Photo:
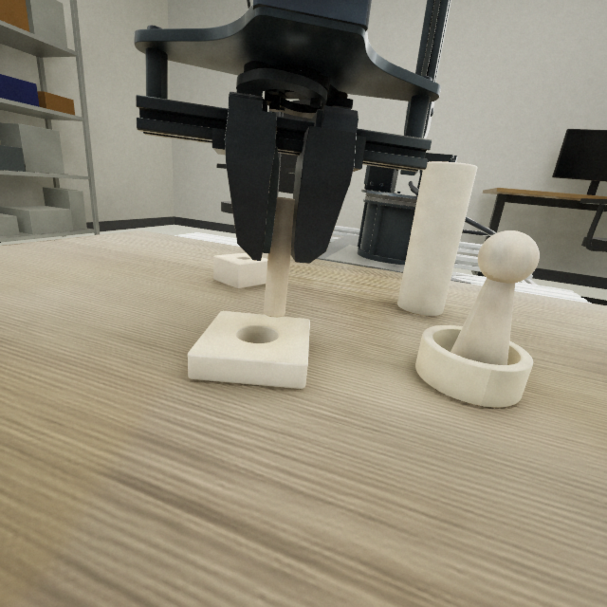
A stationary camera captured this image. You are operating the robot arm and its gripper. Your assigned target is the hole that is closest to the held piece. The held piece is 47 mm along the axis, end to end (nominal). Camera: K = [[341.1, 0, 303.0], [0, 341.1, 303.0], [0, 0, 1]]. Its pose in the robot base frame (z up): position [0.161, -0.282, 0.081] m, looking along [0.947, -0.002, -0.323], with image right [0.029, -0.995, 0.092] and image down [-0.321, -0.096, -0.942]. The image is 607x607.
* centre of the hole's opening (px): (257, 333)
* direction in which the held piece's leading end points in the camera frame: [-0.11, 0.96, 0.26]

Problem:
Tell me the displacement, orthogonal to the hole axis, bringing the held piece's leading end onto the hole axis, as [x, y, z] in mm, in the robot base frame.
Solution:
[-2.5, 6.1, 0.0]

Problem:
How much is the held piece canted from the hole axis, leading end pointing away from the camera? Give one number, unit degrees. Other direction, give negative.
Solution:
-4

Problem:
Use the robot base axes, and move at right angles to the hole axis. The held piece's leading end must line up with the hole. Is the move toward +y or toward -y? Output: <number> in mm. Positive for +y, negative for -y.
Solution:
6.1

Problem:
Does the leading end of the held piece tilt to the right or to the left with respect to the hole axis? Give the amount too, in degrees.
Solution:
1 degree left
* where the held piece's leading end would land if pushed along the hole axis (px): (272, 332)
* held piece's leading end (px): (274, 314)

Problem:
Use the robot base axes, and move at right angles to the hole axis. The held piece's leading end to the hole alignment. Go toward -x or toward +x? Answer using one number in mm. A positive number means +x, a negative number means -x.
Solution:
-2.5
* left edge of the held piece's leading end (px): (263, 313)
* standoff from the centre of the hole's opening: 8.2 mm

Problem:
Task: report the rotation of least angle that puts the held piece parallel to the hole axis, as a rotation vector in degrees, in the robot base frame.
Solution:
[-1, -4, 0]
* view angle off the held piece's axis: 73 degrees
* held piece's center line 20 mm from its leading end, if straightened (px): (277, 267)

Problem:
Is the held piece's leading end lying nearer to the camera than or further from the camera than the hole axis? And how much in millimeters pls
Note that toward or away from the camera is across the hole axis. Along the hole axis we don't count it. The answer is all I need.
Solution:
1.8 mm further
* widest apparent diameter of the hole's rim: 43 px
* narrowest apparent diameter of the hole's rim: 17 px
